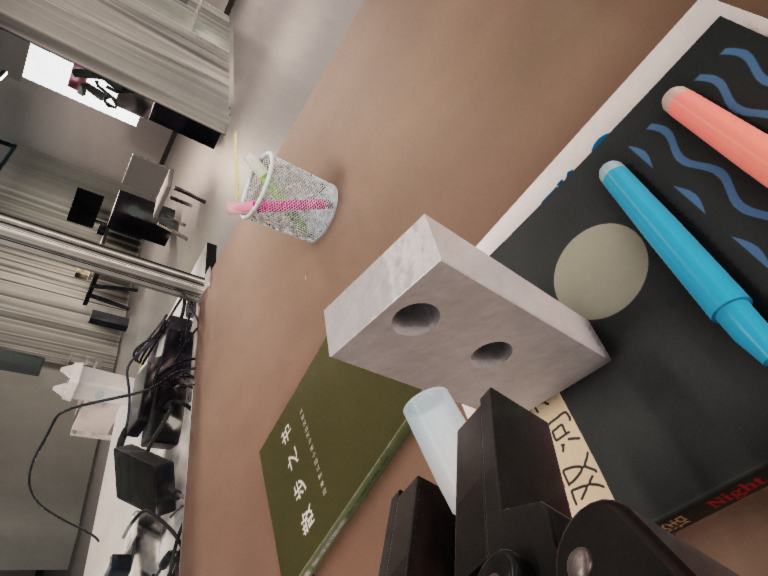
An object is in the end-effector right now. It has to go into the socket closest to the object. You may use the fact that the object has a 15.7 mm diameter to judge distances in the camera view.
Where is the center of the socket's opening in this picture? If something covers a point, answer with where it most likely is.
[415, 320]
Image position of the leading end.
[425, 402]
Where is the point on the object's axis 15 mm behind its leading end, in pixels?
[448, 444]
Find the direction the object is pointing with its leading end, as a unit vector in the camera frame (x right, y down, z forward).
[-0.39, -0.68, 0.63]
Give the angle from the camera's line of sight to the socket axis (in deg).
52°
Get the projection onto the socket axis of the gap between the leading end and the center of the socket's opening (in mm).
31.7 mm
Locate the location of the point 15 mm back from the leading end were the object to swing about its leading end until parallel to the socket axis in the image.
[437, 447]
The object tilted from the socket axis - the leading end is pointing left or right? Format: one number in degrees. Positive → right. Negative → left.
-12
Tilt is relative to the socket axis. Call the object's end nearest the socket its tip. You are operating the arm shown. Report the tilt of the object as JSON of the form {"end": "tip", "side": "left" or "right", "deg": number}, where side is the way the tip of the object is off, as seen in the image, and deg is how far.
{"end": "tip", "side": "left", "deg": 12}
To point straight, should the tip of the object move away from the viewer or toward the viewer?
away
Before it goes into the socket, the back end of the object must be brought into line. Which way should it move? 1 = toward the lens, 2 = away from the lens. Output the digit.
1
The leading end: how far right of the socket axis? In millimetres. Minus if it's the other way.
-3.9
